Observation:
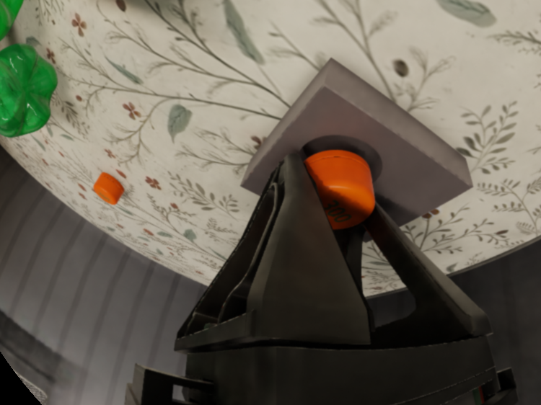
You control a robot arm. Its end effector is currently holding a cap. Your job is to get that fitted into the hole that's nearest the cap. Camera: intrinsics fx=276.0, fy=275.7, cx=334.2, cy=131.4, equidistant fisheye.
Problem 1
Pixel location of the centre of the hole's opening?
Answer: (339,166)

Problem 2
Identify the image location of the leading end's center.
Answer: (333,176)

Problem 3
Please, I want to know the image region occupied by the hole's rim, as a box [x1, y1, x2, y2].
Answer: [297, 134, 382, 191]

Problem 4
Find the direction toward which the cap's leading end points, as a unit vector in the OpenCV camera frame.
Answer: [-0.05, -0.62, 0.78]

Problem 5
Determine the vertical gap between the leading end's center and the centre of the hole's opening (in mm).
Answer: 5.0 mm

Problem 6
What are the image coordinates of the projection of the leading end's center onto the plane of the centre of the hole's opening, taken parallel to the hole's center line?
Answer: (335,167)

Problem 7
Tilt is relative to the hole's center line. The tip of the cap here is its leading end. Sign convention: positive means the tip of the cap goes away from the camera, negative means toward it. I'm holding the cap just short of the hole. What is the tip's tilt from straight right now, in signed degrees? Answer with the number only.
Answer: 4.6

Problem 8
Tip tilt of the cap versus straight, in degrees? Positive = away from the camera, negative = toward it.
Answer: +4.6°

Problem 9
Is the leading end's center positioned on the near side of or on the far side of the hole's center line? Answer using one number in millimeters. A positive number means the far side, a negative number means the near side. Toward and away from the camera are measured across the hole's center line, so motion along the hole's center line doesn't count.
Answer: 1.0

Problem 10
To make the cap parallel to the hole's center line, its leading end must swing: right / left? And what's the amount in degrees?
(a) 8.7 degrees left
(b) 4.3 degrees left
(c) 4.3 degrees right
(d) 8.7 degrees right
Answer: d

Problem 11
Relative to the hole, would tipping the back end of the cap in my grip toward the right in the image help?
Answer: No
